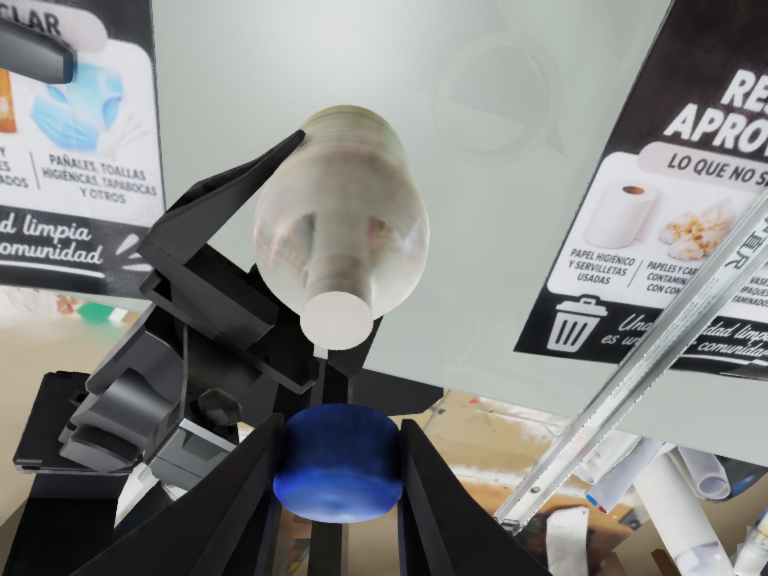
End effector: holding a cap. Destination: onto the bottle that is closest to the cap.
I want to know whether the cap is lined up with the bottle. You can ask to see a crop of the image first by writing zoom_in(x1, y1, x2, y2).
zoom_in(160, 236, 500, 576)
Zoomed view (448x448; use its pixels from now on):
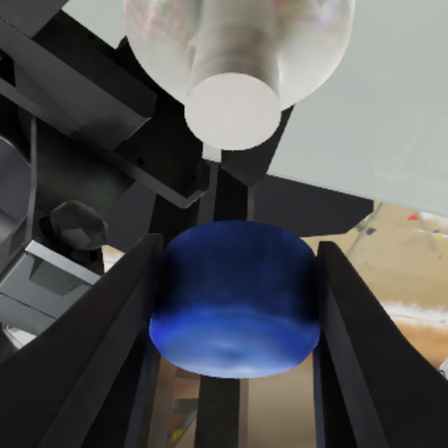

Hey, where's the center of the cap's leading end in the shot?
[240, 264]

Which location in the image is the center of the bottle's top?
[233, 113]

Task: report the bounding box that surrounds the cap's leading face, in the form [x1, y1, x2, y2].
[163, 220, 316, 301]

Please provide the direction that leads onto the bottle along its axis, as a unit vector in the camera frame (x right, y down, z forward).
[-0.05, -0.53, 0.85]

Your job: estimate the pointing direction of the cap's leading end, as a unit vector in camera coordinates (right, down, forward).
[-0.01, -0.65, 0.76]

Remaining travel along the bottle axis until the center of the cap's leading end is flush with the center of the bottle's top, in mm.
44.9 mm

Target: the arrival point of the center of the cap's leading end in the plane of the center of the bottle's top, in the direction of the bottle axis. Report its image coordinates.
[246, 117]

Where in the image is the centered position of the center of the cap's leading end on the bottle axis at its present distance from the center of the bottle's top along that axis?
[222, 260]

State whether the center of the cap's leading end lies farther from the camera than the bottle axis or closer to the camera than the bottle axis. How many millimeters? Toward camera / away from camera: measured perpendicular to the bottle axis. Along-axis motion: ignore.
Farther, 1.0 mm

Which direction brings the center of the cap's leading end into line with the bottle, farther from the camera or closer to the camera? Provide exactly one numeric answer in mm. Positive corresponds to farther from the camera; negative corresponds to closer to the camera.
-1.0

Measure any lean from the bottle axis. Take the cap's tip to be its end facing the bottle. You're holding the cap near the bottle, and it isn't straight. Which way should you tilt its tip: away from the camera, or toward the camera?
away

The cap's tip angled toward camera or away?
toward
